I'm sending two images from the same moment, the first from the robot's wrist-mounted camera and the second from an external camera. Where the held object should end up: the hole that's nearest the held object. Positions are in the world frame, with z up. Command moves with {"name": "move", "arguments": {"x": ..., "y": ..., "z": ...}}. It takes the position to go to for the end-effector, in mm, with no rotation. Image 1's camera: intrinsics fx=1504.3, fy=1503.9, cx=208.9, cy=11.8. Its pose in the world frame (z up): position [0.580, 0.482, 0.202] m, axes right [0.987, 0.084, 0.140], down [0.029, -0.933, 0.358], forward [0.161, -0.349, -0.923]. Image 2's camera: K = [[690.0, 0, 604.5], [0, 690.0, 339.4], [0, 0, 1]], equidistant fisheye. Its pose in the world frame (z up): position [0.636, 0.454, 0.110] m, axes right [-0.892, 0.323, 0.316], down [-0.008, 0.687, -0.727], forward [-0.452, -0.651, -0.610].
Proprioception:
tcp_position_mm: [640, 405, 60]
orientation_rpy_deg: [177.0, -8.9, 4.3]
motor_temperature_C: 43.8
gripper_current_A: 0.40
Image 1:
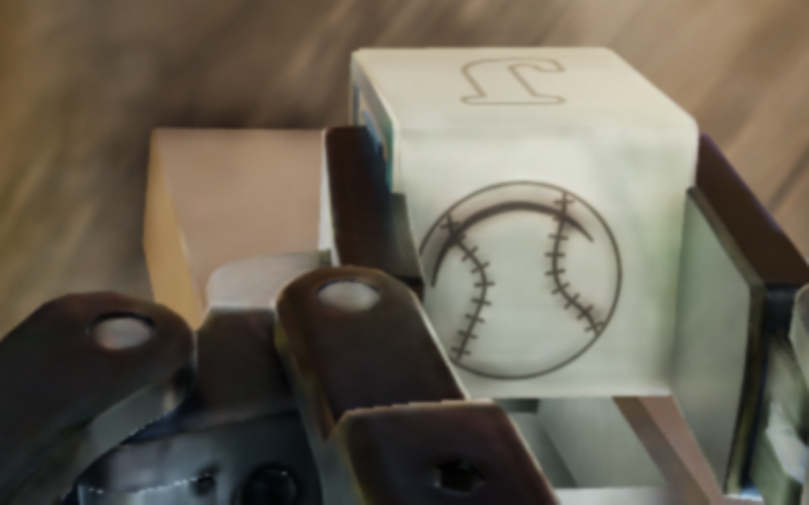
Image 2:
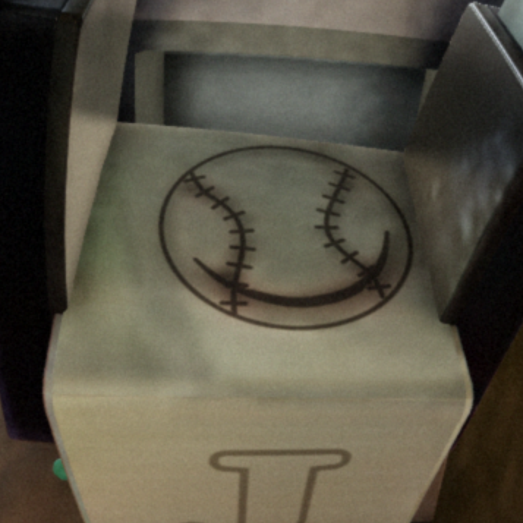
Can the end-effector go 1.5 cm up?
{"name": "move", "arguments": {"x": 640, "y": 405, "z": 75}}
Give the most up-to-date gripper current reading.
0.40 A
